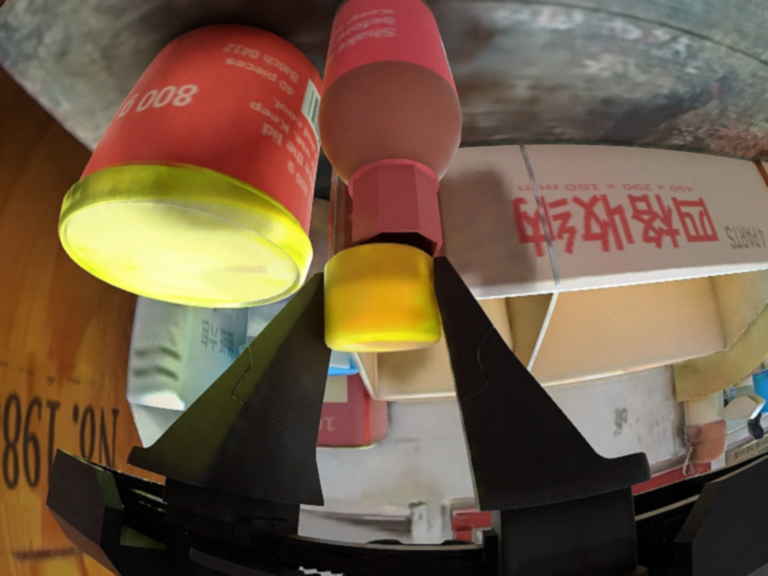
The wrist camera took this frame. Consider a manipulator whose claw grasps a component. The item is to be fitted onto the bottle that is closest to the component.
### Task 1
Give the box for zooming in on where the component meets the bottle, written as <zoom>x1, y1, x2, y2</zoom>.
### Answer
<zoom>250, 230, 450, 430</zoom>
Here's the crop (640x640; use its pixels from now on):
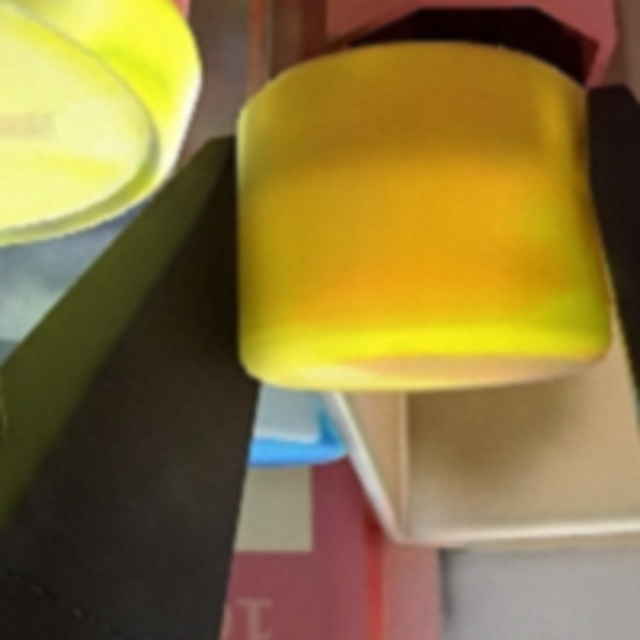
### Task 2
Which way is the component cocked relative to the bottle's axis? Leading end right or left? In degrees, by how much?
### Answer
0.9 degrees left
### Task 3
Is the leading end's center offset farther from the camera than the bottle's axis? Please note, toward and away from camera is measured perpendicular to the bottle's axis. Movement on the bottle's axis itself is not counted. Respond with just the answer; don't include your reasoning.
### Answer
yes
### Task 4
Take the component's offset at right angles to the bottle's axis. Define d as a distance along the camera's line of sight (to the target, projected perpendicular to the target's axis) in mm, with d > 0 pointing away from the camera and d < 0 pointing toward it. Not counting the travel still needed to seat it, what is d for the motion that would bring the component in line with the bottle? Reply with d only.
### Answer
-2.7
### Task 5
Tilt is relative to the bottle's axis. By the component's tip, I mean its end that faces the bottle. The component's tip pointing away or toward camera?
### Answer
toward
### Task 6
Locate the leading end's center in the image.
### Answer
[415, 103]
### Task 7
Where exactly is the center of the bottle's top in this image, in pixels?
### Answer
[469, 67]
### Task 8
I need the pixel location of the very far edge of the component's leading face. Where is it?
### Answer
[420, 155]
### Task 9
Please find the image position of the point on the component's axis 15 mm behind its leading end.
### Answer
[421, 254]
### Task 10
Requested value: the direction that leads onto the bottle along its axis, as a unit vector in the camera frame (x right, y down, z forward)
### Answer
[-0.03, -0.94, 0.34]
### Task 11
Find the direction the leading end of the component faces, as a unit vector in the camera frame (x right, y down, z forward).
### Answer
[-0.05, -0.96, 0.28]
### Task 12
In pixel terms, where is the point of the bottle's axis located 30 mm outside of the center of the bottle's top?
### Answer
[483, 379]
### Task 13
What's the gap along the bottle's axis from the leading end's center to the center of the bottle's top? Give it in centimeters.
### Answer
0.24 cm
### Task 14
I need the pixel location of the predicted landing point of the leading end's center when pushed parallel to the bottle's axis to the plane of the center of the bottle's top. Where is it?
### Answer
[414, 80]
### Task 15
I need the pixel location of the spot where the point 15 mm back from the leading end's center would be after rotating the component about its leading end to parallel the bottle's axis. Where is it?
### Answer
[418, 251]
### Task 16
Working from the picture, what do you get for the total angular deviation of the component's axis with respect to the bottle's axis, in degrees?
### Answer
3.6
